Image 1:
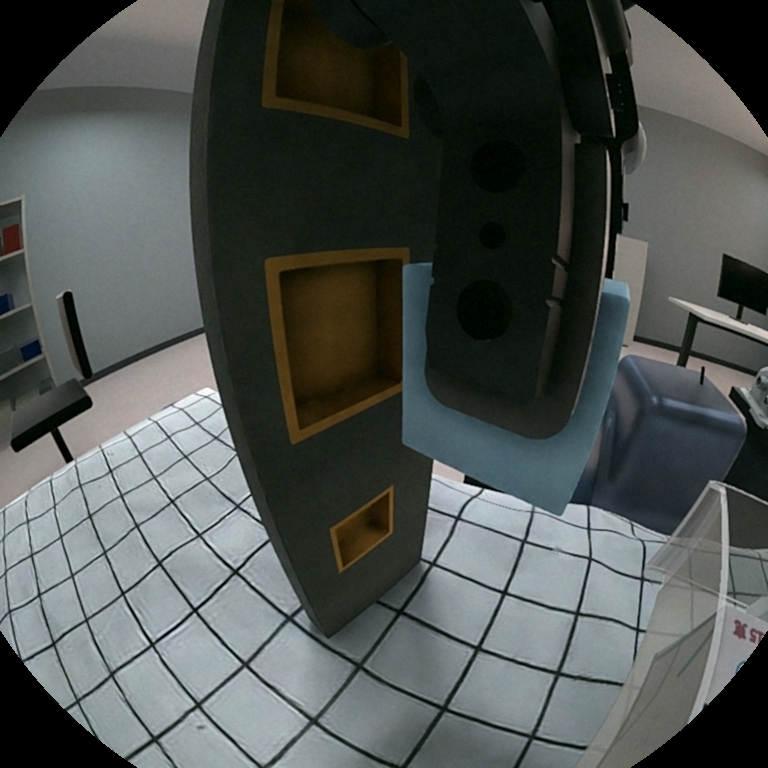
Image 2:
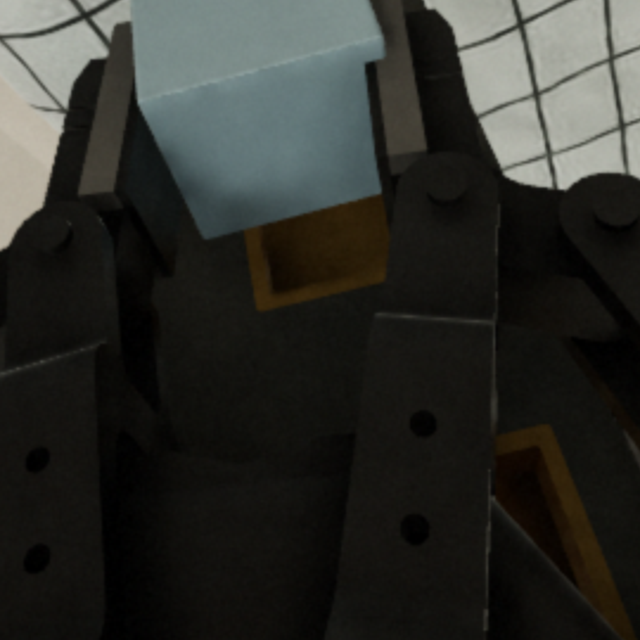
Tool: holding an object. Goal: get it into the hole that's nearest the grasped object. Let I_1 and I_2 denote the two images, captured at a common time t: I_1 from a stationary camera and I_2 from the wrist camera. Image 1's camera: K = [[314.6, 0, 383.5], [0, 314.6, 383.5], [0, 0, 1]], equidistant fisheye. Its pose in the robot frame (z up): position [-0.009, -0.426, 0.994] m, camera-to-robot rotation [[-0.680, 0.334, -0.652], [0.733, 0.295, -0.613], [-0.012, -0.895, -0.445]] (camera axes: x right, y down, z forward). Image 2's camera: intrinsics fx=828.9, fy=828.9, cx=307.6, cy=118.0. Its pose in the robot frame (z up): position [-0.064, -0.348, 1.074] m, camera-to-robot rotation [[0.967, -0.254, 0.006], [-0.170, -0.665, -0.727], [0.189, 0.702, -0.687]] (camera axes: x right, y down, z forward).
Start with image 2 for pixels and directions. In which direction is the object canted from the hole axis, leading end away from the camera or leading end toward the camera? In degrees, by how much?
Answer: 1° away
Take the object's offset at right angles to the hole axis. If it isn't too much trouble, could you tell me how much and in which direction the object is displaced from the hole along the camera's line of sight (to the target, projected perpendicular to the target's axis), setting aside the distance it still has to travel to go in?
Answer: 2.6 mm toward the camera
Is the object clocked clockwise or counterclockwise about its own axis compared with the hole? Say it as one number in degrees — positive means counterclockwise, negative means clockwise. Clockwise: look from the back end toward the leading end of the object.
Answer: 0
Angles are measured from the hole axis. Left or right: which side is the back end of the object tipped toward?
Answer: Left
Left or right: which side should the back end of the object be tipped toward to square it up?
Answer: Right
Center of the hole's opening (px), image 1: (352, 338)
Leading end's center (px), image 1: (451, 341)
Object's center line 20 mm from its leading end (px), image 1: (536, 364)
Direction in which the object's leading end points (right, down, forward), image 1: [-0.74, -0.28, 0.62]
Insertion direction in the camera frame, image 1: [-0.71, -0.31, 0.63]
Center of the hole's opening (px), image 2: (345, 194)
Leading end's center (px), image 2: (286, 137)
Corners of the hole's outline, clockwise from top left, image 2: (243, 147), (408, 108), (463, 248), (269, 295)
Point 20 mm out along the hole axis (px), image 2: (333, 129)
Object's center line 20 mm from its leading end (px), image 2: (263, 60)
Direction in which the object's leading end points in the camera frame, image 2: [0.17, 0.65, 0.74]
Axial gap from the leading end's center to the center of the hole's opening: 23.5 mm
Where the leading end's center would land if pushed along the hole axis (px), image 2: (305, 213)
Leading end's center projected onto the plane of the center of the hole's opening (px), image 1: (377, 322)
